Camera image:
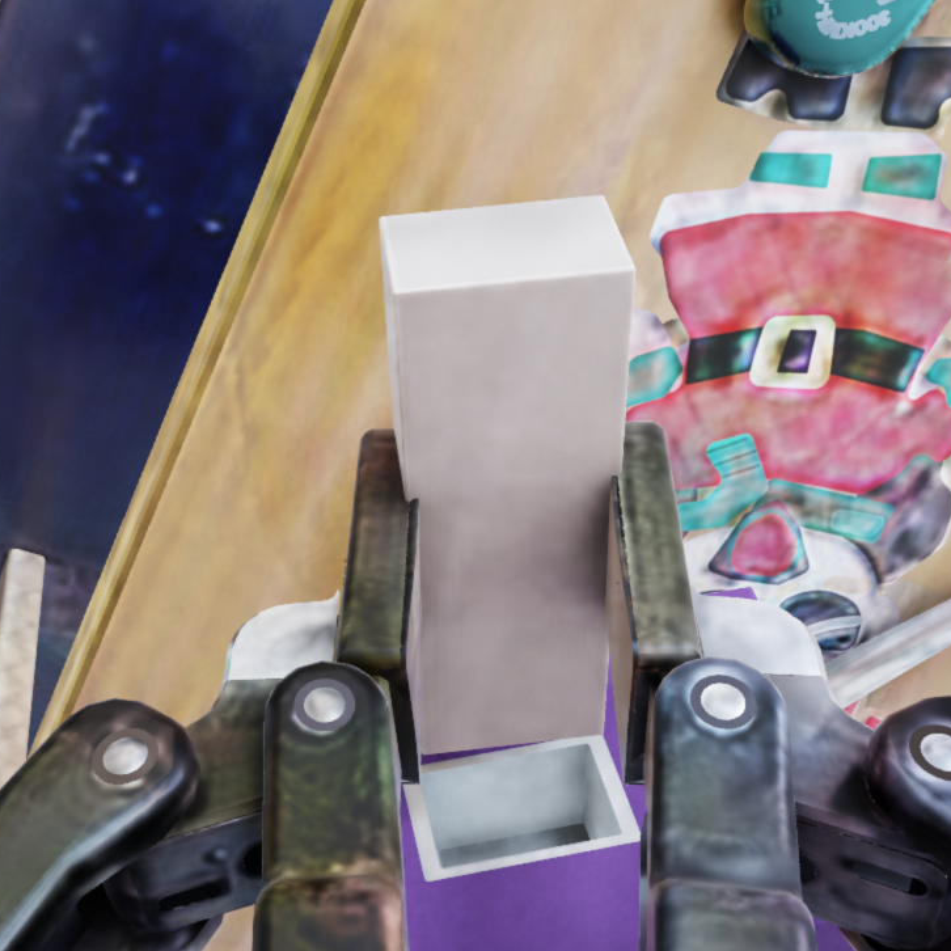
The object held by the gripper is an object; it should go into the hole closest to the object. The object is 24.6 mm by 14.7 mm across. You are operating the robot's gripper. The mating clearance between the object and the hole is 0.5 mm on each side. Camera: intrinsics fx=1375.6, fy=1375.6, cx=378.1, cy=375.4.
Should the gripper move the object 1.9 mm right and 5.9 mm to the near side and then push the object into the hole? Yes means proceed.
No. Twist the object 5° counterclockwise, as seen from its rear end. Then make that move, and push it straight in.

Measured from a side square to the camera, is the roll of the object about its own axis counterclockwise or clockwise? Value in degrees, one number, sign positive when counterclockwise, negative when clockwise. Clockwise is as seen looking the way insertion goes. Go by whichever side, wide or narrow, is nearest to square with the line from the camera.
+9

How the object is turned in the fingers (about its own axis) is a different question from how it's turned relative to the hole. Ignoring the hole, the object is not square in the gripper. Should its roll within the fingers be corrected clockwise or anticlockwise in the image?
Clockwise

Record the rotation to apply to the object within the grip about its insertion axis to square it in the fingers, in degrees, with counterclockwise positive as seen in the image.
-8°
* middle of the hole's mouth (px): (517, 803)
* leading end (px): (503, 701)
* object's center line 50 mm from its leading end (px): (503, 425)
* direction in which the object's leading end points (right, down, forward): [0.06, 0.78, 0.62]
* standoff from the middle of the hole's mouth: 14.6 mm
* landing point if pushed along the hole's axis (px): (504, 768)
